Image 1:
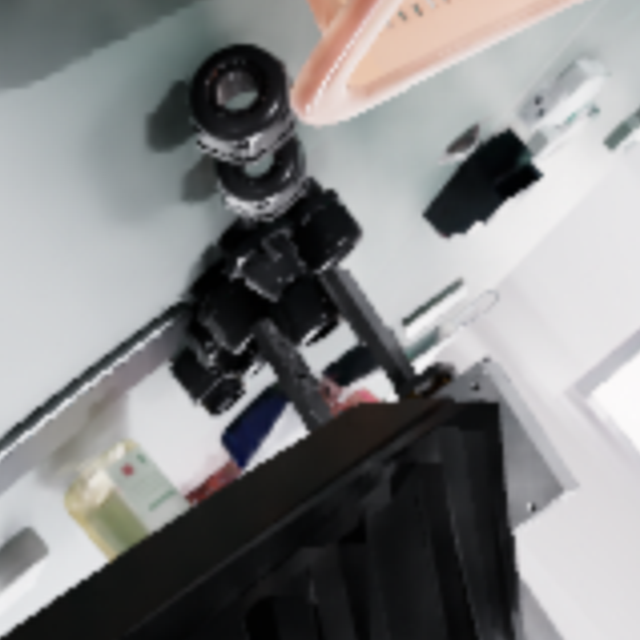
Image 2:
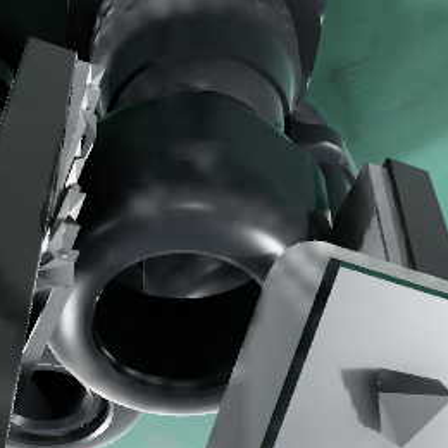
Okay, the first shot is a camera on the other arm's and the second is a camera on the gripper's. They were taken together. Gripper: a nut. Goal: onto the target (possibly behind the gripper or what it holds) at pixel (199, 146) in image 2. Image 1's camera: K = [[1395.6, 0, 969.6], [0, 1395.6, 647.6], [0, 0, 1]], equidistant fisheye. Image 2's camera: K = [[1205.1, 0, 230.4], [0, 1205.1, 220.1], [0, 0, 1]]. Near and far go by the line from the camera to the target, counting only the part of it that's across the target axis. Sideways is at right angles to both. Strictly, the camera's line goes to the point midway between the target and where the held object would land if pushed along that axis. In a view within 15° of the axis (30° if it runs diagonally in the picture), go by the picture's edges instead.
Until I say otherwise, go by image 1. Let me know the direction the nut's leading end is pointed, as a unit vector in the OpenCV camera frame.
[-0.55, -0.81, -0.20]

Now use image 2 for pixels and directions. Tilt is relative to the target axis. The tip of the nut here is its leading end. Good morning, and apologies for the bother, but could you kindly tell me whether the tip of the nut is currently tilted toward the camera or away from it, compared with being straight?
Away

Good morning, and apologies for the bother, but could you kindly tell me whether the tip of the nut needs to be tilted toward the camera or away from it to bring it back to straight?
Toward

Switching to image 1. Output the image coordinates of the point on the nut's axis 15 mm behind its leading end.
(312,315)

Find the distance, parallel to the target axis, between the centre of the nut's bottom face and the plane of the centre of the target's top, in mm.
5.2 mm

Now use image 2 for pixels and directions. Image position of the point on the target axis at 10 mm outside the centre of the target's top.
(202,193)

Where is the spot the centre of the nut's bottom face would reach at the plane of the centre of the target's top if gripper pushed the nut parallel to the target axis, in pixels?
(181,182)

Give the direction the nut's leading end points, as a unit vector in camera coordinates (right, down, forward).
[-0.03, -0.58, 0.81]

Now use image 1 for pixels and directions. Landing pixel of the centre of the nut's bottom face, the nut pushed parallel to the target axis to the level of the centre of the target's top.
(293,286)

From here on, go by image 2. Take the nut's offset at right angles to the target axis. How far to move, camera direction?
6.9 mm toward the camera.

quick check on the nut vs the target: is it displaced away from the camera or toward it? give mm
away from the camera, 6.9 mm

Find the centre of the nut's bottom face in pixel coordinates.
(183,207)

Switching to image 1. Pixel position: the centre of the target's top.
(289,286)

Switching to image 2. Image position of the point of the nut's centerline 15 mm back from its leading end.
(182,271)

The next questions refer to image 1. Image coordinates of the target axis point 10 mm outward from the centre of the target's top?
(300,300)

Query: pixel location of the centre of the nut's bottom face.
(299,293)

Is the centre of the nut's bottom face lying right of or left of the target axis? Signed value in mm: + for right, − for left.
1.9
